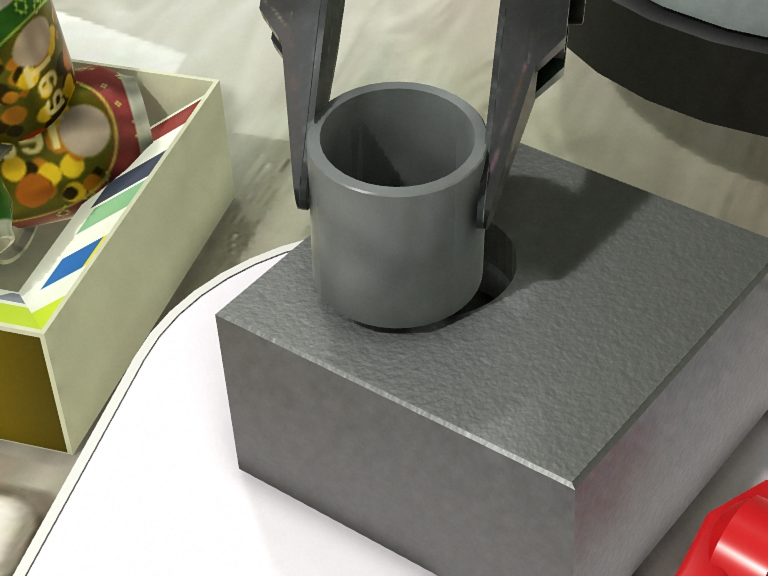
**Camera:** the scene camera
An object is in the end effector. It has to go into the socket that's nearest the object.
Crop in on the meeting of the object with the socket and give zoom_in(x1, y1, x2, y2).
zoom_in(140, 0, 510, 370)
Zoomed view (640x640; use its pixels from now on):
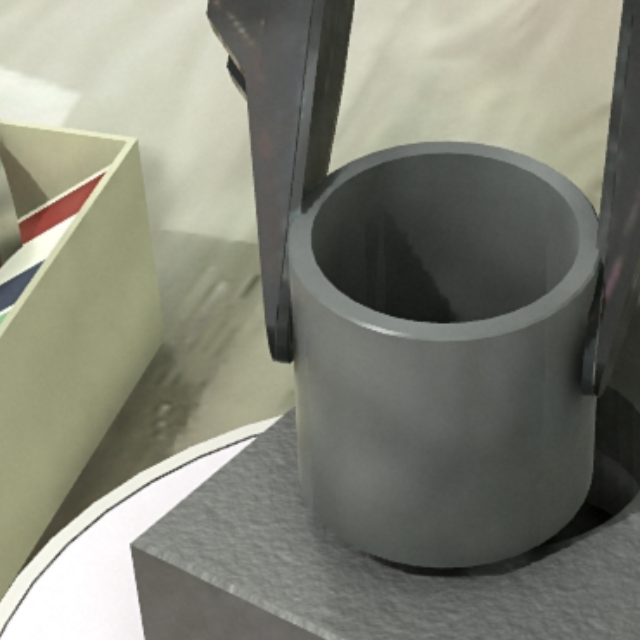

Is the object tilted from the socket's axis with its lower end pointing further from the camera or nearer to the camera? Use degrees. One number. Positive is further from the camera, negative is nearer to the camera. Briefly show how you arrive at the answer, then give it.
If it were straight, the object would be seen about 50° from end-on
It's seen about 47° from end-on
Its top leans 50 - 47 = 3° nearer to the camera, so its lower end points further from the camera
Final answer: +3

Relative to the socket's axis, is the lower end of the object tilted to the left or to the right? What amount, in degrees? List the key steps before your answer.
Lower end at [445, 465]
30 mm back along its center line: [445, 257]
If it were straight, that would be at [431, 247]
The difference has a component of 13.7 px to the right
At about 9.49 px/mm, that's 13.7 / 9.49 = 1.4 mm
Its top leans asin(1.4 / 30) = 3° that way, so its lower end points to the left
Final answer: Left, 3 deg

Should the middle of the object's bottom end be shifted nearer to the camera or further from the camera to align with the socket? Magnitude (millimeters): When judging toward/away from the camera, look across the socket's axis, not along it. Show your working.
Lower end at [445, 465], socket at [505, 452]
Gap along the axis ≈ 3.2 mm
Pushed straight in, it lands at [446, 487]
Its miss has a component of 31.0 px nearer to the camera
Scale that way ≈ 5.67 px/mm
Offset = 31.0 / 5.67 = 5.5 mm
Final answer: Further, 5.5 mm

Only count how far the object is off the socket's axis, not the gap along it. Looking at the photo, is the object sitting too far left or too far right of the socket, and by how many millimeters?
Too far left, 6.8 mm

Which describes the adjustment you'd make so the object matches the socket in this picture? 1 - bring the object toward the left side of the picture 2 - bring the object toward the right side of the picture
2
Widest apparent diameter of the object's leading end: 293 px
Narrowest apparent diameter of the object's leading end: 201 px
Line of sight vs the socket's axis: 50 deg
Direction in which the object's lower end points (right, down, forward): [0.01, 0.72, 0.69]
